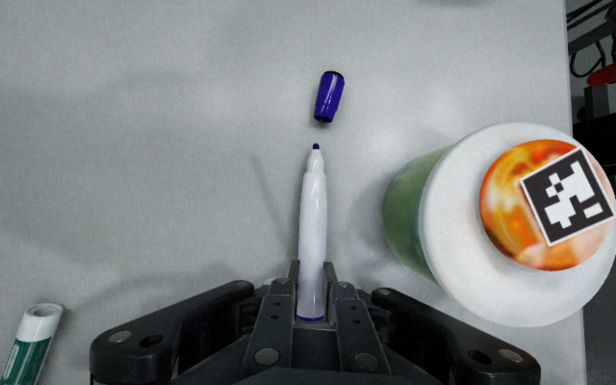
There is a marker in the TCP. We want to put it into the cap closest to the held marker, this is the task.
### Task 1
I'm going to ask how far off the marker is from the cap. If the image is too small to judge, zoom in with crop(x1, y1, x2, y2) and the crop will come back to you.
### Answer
crop(280, 100, 380, 200)
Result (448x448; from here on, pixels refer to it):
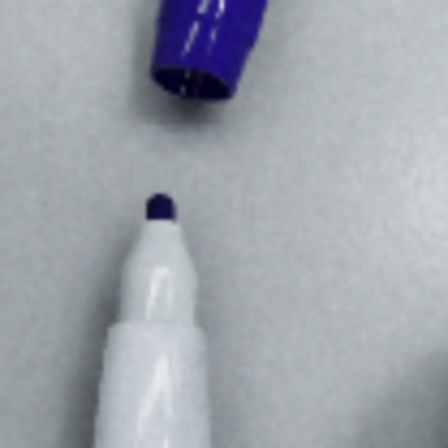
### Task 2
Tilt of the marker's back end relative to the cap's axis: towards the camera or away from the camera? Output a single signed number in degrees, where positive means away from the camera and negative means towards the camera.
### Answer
-5
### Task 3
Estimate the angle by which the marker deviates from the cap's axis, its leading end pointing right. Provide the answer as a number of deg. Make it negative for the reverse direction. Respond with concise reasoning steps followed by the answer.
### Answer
Leading end at [160, 195]
30 mm back along its center line: [153, 380]
If it were straight, that would be at [114, 377]
The difference has a component of 38.5 px right
At about 6.35 px/mm, that's 38.5 / 6.35 = 6.1 mm
Its back end leans asin(6.1 / 30) = 12° that way, so its leading end points left
Final answer: -12
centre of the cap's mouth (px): [191, 84]
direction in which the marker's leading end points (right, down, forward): [0.04, -0.99, 0.13]
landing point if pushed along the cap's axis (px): [189, 79]
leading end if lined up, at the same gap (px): [162, 199]
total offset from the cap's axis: 2.1 mm
